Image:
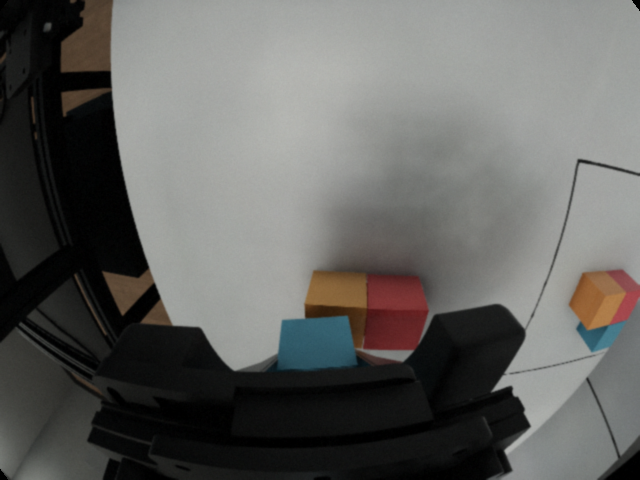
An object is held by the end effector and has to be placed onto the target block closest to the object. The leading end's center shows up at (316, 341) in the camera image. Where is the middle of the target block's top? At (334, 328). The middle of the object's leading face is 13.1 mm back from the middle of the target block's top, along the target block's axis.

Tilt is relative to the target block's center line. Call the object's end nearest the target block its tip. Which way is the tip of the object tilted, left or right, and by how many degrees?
Left, 9 degrees

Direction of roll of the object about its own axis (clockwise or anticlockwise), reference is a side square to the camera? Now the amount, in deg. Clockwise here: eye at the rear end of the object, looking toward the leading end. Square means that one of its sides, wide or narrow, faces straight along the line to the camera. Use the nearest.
2° anticlockwise

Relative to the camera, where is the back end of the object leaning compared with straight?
Toward the camera

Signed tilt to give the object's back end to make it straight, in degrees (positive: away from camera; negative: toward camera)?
+5°

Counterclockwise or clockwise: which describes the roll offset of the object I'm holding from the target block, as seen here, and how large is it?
Counterclockwise, 2°.
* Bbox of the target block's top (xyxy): [303, 303, 367, 349]
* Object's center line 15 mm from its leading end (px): (317, 358)
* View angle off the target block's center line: 45°
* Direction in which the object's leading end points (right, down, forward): [-0.04, -0.39, 0.92]
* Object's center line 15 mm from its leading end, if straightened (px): (313, 359)
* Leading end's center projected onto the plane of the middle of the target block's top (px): (319, 327)
